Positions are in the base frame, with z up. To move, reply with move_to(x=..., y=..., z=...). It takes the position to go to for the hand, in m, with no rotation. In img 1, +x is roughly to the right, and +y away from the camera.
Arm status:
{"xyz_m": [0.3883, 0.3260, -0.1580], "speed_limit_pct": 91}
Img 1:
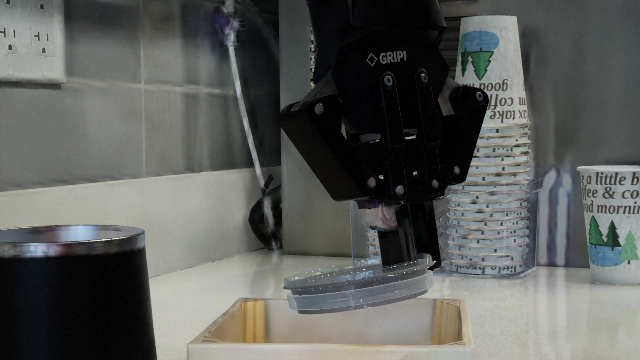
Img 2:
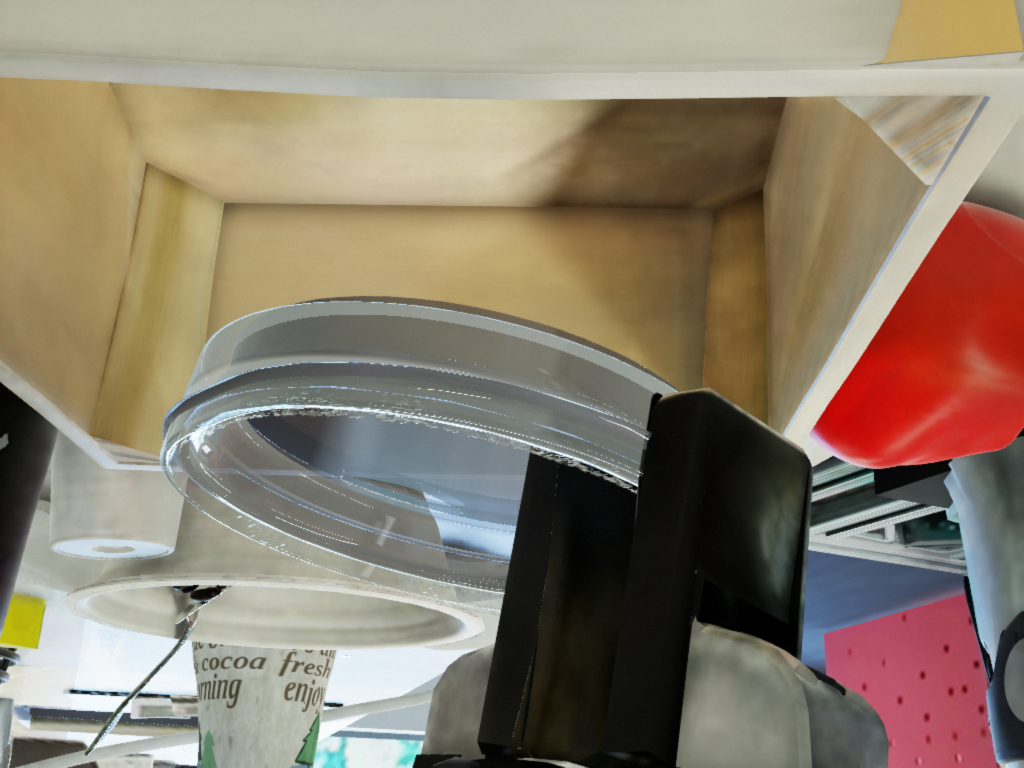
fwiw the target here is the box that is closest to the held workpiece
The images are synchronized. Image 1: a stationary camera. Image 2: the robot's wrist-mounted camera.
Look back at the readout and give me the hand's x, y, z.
[0.3883, 0.3260, -0.1580]
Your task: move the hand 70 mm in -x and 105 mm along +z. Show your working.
Now at [0.3883, 0.3260, -0.1580]
Move by [-0.0700, 0.0000, 0.1050]
x: 0.3883 - 0.0700 = 0.3183
y: 0.3260 + 0.0000 = 0.3260
z: -0.1580 + 0.1050 = -0.0530
Answer: move_to(x=0.3183, y=0.3260, z=-0.0530)
